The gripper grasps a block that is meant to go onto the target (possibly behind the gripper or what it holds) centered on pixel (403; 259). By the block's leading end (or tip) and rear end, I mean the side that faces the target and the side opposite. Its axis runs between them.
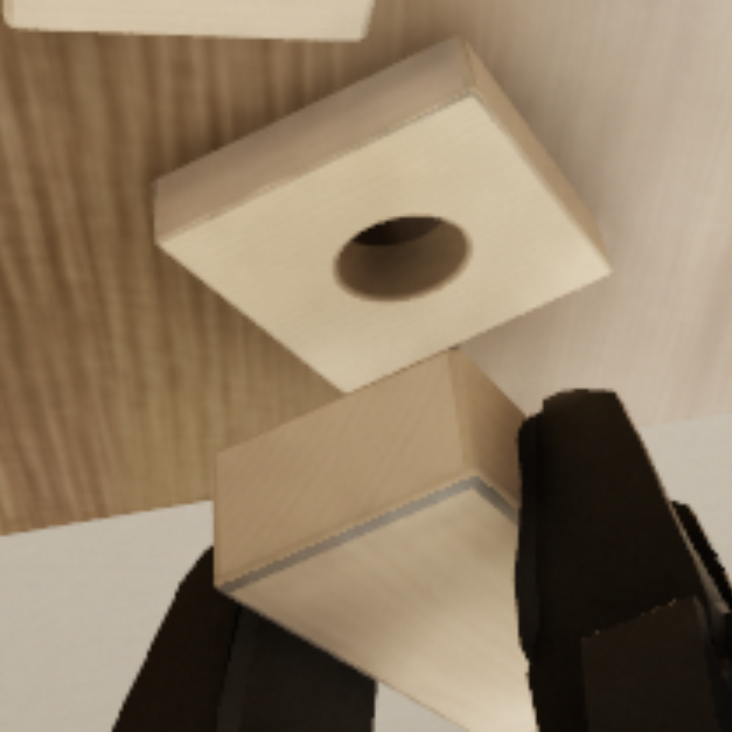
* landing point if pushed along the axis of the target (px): [414, 281]
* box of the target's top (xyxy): [148, 86, 617, 398]
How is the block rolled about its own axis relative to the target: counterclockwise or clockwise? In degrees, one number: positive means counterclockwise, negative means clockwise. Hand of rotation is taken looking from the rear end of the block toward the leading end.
1
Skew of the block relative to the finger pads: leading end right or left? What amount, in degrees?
1 degree left
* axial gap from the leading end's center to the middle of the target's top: 0.034 m
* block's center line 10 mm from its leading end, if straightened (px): [483, 587]
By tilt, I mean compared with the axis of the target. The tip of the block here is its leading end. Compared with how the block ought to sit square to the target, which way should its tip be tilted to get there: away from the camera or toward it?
Toward it
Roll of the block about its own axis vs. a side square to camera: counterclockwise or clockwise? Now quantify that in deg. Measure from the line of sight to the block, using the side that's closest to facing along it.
22 degrees counterclockwise
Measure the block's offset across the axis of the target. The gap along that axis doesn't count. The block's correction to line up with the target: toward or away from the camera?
Toward
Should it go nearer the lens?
Yes
